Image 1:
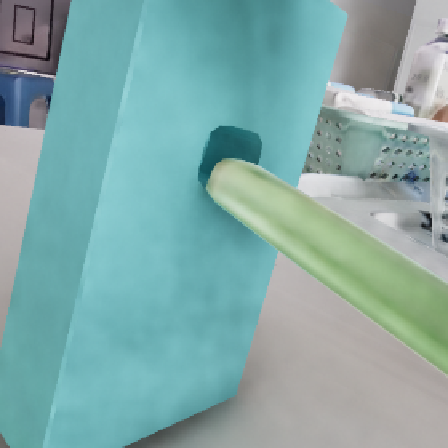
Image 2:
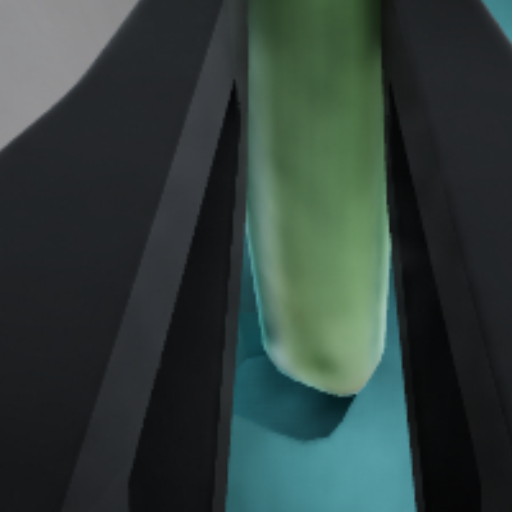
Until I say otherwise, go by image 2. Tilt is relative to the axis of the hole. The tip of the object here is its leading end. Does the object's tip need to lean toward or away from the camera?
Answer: It needs to lean away from the camera.
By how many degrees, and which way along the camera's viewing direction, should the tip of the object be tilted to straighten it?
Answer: 12° away from the camera
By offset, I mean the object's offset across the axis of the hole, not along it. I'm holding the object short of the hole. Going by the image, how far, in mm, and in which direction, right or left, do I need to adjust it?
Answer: 5.5 mm, left
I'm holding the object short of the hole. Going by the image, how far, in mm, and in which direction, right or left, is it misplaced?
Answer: 5.5 mm, right
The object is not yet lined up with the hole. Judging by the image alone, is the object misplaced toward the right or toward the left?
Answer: Toward the right
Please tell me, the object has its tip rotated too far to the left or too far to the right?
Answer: Too far to the left.
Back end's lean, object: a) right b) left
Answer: a
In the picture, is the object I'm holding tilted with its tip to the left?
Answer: Yes
